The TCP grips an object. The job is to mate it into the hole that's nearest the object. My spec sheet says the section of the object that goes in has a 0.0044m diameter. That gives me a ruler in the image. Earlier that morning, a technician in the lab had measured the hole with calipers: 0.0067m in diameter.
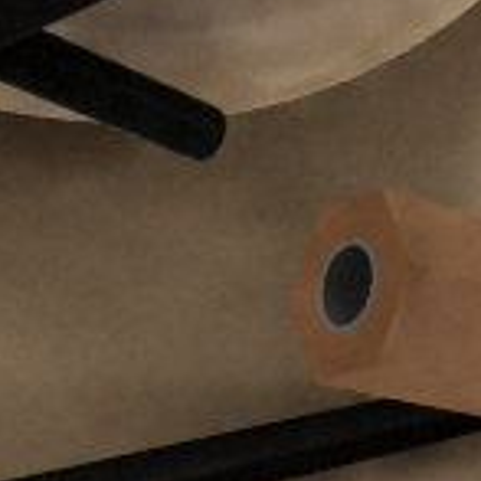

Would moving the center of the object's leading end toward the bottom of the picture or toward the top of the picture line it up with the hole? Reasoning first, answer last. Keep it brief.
Leading end at [218, 139], hole at [346, 285]
Gap along the axis ≈ 14.4 mm
Pushed straight in, it lands at [377, 189]
Its miss has a component of 100.5 px toward the top of the picture
Scale that way ≈ 12.35 px/mm
Offset = 100.5 / 12.35 = 8.1 mm
Final answer: Down
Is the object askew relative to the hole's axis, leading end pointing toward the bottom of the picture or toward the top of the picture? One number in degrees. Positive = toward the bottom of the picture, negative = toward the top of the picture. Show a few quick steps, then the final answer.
Leading end at [218, 139]
10 mm back along its center line: [84, 82]
If it were straight, that would be at [88, 98]
The difference has a component of 15.0 px toward the top of the picture
At about 14.45 px/mm, that's 15.0 / 14.45 = 1.0 mm
Its back end leans asin(1.0 / 10) = 6° that way, so its leading end points toward the bottom of the picture
Final answer: +6
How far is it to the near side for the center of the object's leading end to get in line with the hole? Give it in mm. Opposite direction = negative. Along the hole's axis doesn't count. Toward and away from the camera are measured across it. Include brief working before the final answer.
Leading end at [218, 139], hole at [346, 285]
Gap along the axis ≈ 14.4 mm
Pushed straight in, it lands at [377, 189]
Its miss has a component of 5.7 px to the near side
Scale that way ≈ 7.17 px/mm
Offset = 5.7 / 7.17 = 0.8 mm
Final answer: -0.8
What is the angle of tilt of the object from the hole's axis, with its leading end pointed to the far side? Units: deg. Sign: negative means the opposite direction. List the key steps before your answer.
If it were straight, the object would be seen about 61° from end-on
It's seen about 71° from end-on
Its back end leans 71 - 61 = 10° to the far side, so its leading end points to the near side
Final answer: -10
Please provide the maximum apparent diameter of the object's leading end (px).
58
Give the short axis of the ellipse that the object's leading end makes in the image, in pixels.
20
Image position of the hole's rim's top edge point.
[357, 245]
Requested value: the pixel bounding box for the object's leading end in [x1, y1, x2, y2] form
[204, 111, 232, 167]
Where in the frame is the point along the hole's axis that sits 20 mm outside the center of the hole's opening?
[115, 226]
